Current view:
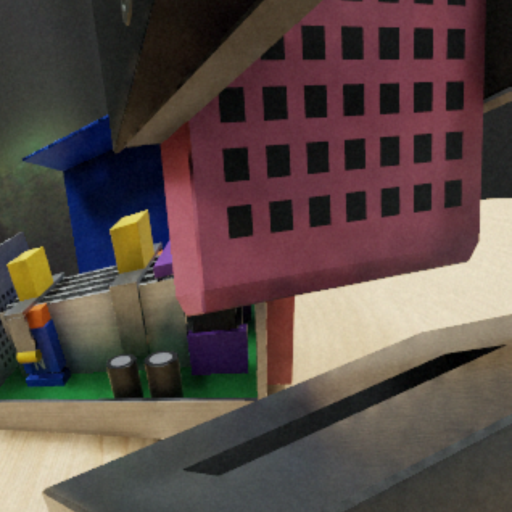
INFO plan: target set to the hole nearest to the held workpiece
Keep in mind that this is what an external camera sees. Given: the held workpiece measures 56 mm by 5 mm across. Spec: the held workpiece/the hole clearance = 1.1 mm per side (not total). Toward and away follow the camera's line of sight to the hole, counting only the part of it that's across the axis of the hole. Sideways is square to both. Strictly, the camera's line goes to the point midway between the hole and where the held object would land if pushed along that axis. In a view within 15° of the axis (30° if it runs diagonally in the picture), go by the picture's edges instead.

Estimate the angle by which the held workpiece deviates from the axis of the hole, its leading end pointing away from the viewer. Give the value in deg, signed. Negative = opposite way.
+1
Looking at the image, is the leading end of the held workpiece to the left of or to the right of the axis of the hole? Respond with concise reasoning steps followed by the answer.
Leading end at (338, 287), hole at (351, 404)
Gap along the axis ≈ 17.9 mm
Pushed straight in, it lands at (379, 394)
Its miss has a component of 30.7 px to the right
Scale that way ≈ 9.17 px/mm
Offset = 30.7 / 9.17 = 3.3 mm
=> right
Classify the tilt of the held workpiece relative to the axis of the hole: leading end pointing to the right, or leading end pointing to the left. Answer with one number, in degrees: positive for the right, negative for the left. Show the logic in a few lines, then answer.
Leading end at (338, 287)
30 mm back along its center line: (331, 74)
If it were straight, that would be at (270, 110)
The difference has a component of 71.5 px to the right
At about 10.18 px/mm, that's 71.5 / 10.18 = 7.0 mm
Its rear end leans asin(7.0 / 30) = 13° that way, so its leading end points to the left
=> -13
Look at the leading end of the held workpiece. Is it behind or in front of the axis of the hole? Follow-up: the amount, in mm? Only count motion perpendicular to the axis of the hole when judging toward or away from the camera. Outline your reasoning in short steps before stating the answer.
Leading end at (338, 287), hole at (351, 404)
Gap along the axis ≈ 17.9 mm
Pushed straight in, it lands at (379, 394)
Its miss has a component of 5.2 px away from the viewer
Scale that way ≈ 1.51 px/mm
Offset = 5.2 / 1.51 = 3.4 mm
=> 3.4 mm behind
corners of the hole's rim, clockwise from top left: (181, 470), (445, 353), (508, 344), (218, 476)
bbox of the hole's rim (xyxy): [181, 344, 508, 476]
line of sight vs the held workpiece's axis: 89 degrees
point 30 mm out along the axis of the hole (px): (282, 225)
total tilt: 14 degrees
